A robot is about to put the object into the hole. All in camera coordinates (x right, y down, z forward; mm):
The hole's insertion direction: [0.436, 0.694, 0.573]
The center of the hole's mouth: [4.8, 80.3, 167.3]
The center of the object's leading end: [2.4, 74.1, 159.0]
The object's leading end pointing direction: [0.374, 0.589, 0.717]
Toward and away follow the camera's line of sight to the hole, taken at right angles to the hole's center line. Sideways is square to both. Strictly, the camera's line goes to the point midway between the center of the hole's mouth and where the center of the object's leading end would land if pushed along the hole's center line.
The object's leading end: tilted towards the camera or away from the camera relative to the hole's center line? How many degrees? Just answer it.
Away, 10 deg
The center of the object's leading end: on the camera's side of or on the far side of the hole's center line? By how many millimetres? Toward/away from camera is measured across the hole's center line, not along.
Camera's side, 3.3 mm
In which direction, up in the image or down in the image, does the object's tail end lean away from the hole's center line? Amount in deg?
Down, 4 deg
